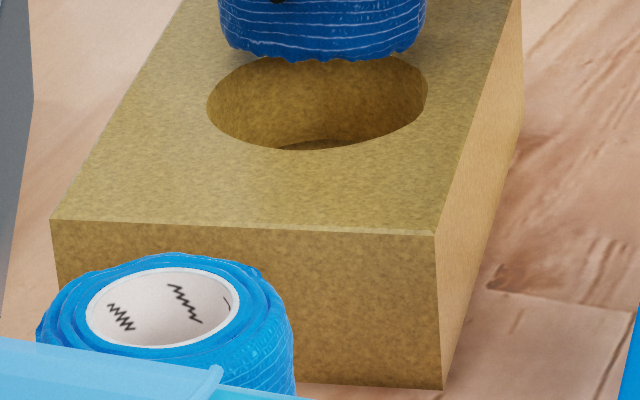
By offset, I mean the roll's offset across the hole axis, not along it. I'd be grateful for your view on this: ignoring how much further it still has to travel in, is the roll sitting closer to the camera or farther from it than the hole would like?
farther
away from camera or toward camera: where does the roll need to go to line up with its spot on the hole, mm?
toward camera, 20.9 mm
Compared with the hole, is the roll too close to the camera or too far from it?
Too far
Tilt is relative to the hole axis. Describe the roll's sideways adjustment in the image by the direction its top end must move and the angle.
Left, 1.9°
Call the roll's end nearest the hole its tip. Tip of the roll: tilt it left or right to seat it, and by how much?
Right by 1.9°
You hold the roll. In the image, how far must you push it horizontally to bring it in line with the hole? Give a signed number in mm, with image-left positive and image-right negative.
+2.8 mm
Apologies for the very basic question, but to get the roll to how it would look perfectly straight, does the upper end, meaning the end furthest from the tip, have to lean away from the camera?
No
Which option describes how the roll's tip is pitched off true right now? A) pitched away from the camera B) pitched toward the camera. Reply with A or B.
B
